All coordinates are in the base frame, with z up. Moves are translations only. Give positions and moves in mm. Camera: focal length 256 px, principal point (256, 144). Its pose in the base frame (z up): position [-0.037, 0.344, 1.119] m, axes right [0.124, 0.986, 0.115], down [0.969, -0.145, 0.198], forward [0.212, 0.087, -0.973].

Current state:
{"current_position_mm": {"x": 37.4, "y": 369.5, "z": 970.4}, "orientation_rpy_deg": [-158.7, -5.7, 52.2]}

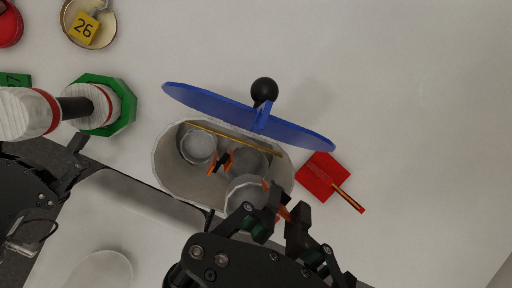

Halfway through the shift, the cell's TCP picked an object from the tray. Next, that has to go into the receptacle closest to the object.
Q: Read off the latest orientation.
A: [-158.7, -5.7, 52.2]
